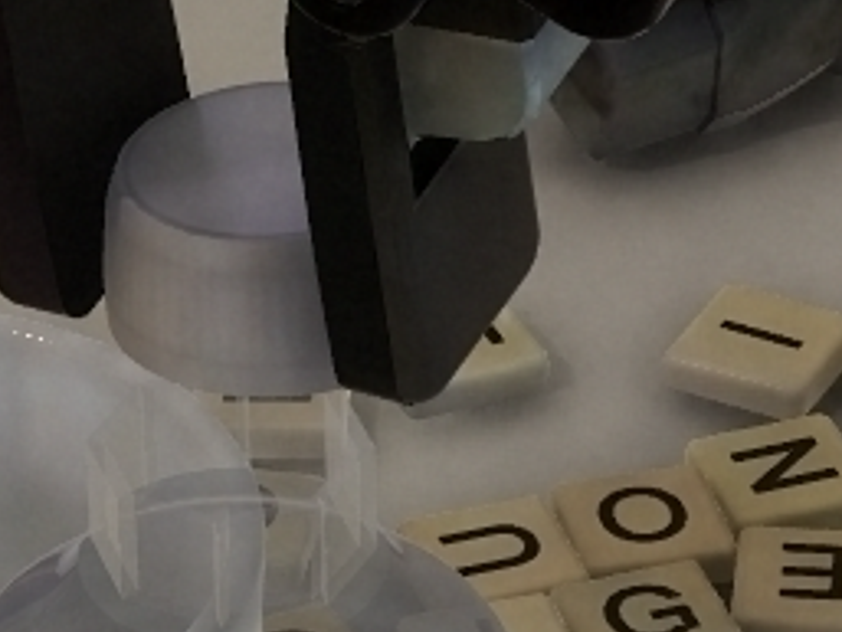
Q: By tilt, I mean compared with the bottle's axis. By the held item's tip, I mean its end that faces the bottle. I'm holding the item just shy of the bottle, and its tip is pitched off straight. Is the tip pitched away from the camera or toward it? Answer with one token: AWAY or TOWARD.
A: TOWARD

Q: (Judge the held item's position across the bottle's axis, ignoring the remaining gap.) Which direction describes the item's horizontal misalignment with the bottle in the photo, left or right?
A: Right

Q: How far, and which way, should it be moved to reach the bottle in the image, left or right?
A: 4.6 mm left

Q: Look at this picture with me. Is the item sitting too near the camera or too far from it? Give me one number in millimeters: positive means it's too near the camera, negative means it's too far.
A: -5.9 mm

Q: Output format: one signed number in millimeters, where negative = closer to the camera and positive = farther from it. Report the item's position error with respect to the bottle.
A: 5.9

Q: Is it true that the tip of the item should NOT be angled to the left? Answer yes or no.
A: no

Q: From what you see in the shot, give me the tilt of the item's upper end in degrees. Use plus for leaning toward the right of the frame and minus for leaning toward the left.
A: -3°

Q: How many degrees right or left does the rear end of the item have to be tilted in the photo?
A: 3° right.
